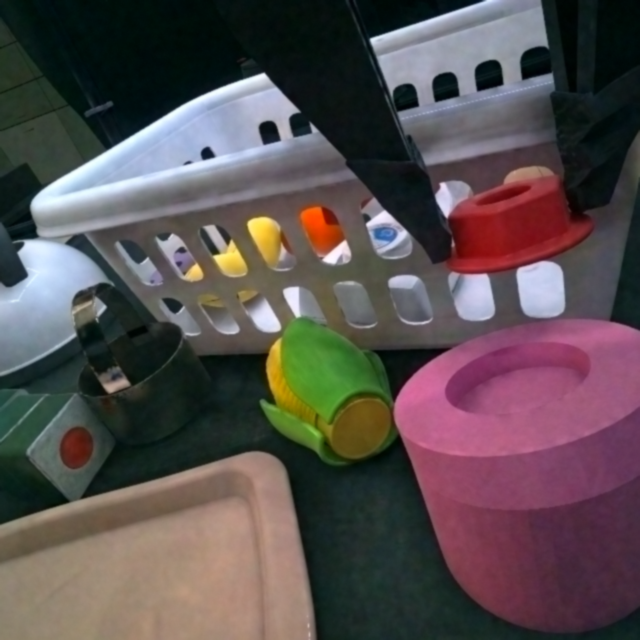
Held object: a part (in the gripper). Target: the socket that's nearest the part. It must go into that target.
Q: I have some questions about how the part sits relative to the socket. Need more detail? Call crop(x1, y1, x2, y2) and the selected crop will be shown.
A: crop(270, 80, 640, 450)
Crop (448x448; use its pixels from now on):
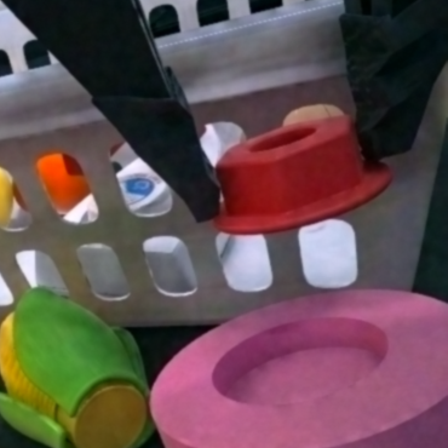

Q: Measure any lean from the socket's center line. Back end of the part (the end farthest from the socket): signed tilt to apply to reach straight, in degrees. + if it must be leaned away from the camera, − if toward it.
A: 3°

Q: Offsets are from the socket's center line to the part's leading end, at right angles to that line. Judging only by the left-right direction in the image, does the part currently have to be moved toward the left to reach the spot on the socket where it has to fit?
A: Yes

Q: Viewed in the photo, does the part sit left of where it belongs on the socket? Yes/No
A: No

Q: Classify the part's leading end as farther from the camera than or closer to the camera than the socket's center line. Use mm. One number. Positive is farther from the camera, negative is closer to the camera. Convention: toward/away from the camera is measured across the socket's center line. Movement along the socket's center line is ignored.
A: 6.0

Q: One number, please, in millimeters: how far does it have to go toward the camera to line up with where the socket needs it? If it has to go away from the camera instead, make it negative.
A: +6.0 mm

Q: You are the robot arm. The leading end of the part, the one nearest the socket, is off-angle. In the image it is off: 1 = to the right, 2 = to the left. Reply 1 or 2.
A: 2

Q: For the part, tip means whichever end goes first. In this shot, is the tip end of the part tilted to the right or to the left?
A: It's tilted to the left.
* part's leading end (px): [297, 200]
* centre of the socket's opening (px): [294, 357]
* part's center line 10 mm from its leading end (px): [285, 153]
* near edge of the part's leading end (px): [309, 227]
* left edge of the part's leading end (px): [211, 225]
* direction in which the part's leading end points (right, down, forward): [0.36, 0.88, 0.31]
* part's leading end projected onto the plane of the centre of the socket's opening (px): [338, 333]
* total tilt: 4°
